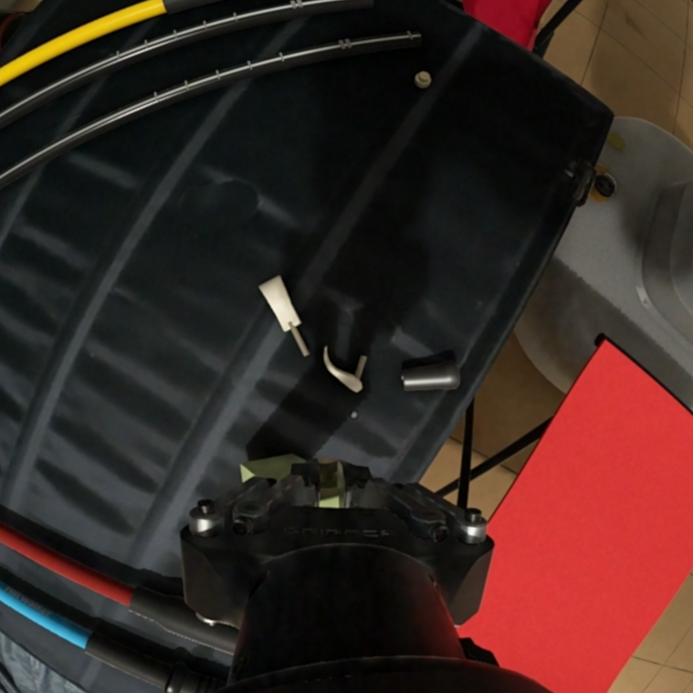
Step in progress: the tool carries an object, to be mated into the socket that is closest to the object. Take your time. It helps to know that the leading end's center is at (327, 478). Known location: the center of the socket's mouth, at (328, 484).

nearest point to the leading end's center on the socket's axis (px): (327, 480)
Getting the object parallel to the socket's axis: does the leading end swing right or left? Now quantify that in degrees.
0°
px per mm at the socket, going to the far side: 0.6
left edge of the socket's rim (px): (315, 485)
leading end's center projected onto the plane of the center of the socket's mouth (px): (328, 482)
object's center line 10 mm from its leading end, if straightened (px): (326, 460)
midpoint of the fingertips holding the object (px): (326, 462)
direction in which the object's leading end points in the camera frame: [0.08, 0.99, 0.15]
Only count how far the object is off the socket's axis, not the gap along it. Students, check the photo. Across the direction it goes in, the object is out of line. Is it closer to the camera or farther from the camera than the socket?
Farther
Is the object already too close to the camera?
No
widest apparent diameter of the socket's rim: 25 px
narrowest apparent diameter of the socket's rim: 8 px
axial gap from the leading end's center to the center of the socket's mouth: 2 mm
